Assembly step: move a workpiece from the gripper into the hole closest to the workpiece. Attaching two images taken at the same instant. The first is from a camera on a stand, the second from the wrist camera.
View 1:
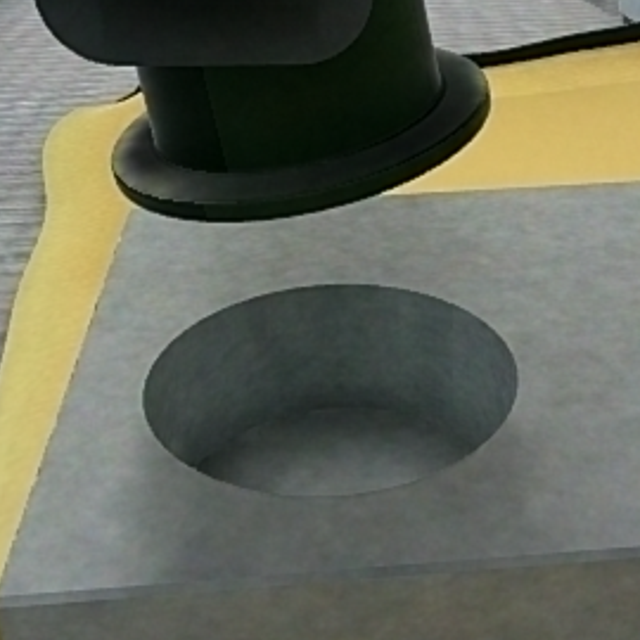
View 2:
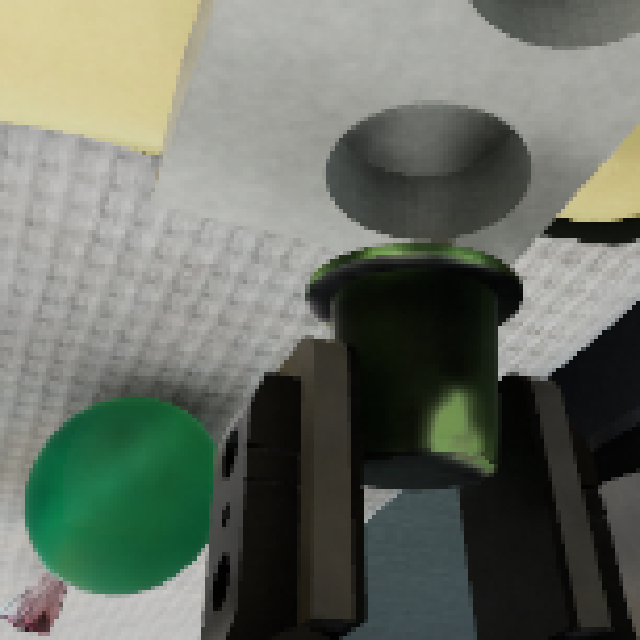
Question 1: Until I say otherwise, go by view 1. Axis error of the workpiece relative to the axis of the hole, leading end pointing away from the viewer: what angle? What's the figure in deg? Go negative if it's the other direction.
+3
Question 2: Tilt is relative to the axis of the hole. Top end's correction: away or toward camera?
away
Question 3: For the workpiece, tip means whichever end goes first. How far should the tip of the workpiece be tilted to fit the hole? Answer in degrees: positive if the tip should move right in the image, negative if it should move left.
-9°
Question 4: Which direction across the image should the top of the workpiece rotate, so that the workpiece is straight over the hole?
Right
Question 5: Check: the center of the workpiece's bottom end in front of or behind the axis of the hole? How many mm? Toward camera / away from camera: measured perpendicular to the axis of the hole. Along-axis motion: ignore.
behind, 2.9 mm
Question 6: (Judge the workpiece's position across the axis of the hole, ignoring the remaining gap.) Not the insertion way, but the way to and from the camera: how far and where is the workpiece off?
2.9 mm too far from the camera
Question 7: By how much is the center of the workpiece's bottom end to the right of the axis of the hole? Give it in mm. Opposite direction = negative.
-1.3
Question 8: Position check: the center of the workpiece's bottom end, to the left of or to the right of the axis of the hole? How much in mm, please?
left, 1.3 mm
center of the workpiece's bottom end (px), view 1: (303, 130)
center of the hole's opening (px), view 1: (331, 372)
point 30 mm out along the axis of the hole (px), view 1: (314, 78)
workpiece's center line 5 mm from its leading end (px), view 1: (291, 79)
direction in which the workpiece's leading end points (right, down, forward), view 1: [0.17, 0.86, 0.48]
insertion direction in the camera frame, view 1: [0.02, 0.90, 0.43]
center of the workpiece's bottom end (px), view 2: (415, 292)
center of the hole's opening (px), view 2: (429, 177)
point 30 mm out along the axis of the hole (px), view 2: (436, 322)
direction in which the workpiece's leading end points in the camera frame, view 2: [-0.02, -0.86, 0.51]
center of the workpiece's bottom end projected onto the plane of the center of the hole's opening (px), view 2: (411, 178)
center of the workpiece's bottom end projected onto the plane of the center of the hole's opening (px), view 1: (317, 357)
